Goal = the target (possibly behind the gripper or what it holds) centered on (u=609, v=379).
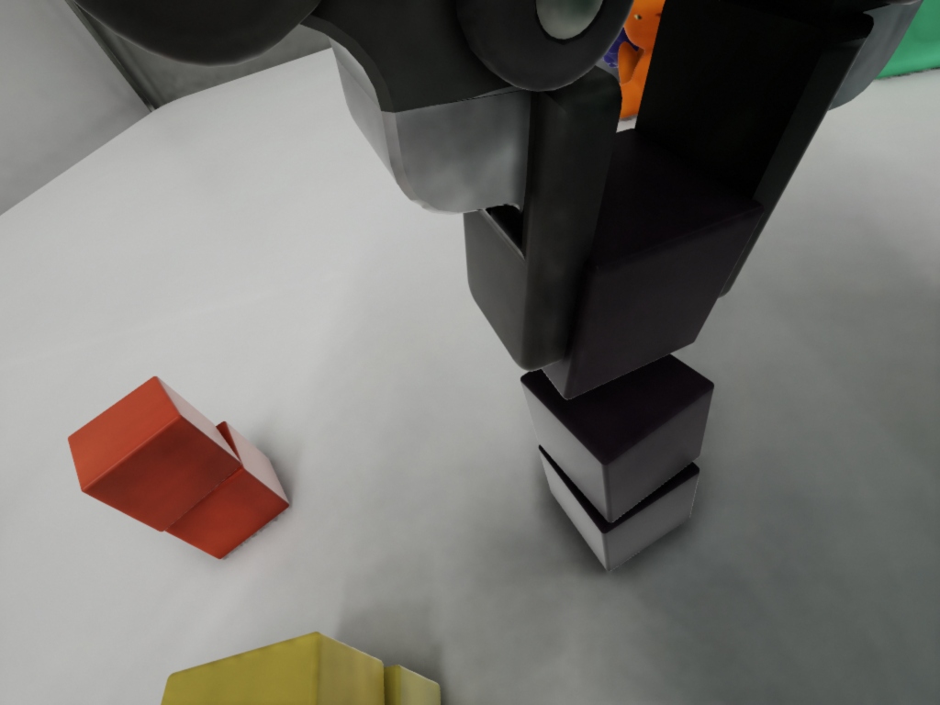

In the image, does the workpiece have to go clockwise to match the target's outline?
No.

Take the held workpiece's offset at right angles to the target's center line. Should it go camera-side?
Yes.

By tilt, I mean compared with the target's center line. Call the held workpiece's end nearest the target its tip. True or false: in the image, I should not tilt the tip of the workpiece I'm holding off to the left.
True

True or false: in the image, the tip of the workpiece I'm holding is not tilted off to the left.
False

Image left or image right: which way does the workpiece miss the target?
Image left

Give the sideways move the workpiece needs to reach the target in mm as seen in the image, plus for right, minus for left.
+3.3 mm

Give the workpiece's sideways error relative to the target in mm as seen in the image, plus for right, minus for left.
-3.3 mm

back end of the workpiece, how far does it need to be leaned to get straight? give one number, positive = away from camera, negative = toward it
+2°

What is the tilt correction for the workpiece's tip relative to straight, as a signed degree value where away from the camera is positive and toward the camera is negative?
-2°

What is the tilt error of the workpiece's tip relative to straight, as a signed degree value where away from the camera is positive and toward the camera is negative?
+2°
